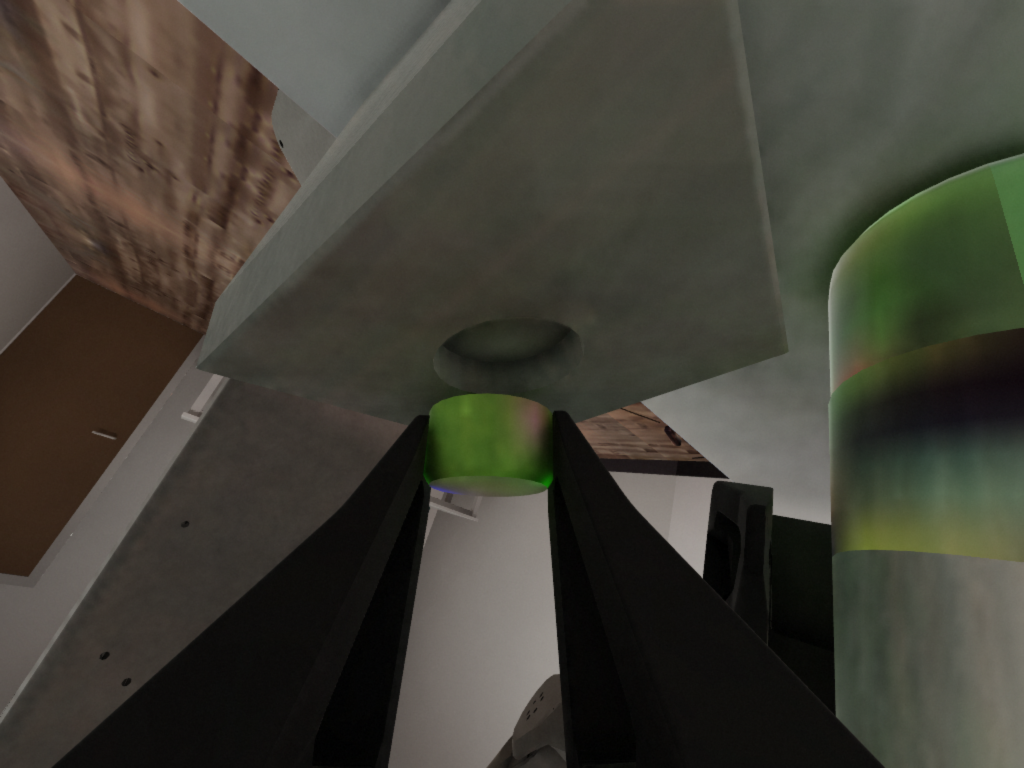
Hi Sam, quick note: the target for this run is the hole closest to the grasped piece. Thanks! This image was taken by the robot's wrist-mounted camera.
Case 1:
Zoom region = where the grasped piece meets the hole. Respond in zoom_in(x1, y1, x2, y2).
zoom_in(350, 280, 650, 580)
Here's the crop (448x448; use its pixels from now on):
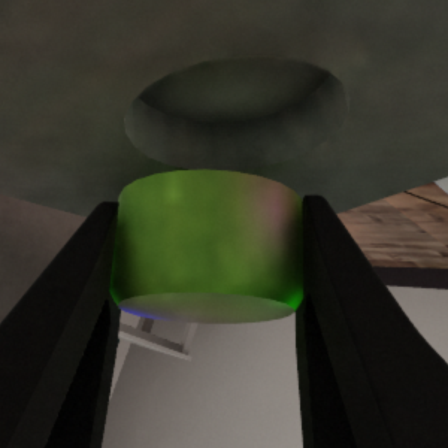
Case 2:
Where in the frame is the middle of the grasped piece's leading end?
(211, 206)
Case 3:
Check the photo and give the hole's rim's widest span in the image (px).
227 px
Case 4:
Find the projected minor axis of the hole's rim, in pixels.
113 px
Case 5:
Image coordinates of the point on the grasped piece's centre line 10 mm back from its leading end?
(208, 265)
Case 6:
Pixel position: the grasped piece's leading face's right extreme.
(303, 207)
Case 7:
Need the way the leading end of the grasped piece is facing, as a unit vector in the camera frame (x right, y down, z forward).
[0.02, -0.91, 0.42]
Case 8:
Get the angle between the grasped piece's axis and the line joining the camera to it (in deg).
70°
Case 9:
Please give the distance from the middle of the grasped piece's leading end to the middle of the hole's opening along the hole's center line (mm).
8.4 mm
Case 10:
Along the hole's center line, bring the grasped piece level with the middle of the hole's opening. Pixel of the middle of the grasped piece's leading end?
(207, 161)
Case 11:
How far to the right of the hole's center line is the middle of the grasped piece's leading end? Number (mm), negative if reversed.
-5.7
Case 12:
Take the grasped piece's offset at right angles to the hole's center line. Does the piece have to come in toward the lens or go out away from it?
in
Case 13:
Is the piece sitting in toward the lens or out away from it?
out
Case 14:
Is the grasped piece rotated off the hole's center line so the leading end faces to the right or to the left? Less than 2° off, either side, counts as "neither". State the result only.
right
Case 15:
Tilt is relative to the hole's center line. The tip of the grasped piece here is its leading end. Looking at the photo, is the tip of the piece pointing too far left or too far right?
It's pointing too far right.
